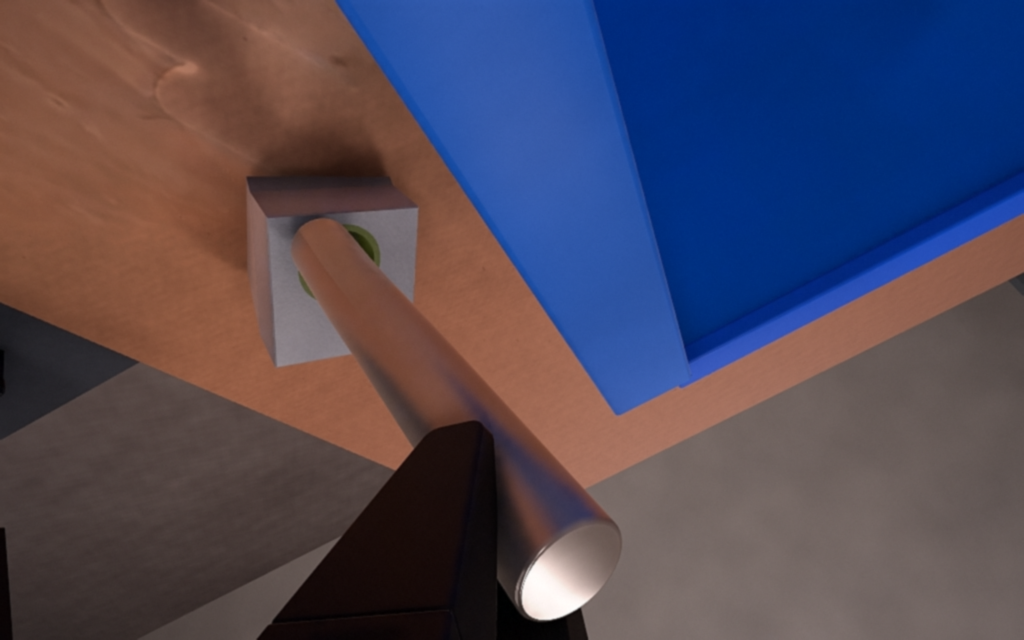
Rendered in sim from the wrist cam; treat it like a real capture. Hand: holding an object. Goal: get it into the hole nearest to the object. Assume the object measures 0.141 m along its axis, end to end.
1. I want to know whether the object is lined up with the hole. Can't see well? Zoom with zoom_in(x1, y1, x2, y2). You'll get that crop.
zoom_in(200, 150, 440, 390)
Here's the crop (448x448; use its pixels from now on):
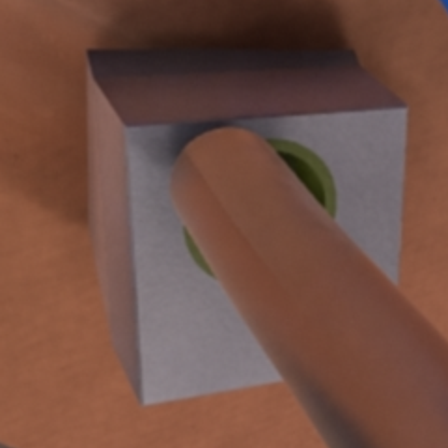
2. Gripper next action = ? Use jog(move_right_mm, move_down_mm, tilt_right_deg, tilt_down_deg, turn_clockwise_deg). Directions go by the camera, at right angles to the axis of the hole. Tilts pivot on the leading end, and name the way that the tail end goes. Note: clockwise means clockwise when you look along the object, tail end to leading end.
jog(7.1, 11.5, 1, 3, 0)
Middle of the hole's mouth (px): (262, 214)
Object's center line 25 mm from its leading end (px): (266, 233)
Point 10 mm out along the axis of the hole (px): (280, 237)
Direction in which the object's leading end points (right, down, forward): [-0.48, -0.42, 0.77]
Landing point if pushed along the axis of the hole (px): (212, 163)
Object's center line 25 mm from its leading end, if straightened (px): (271, 239)
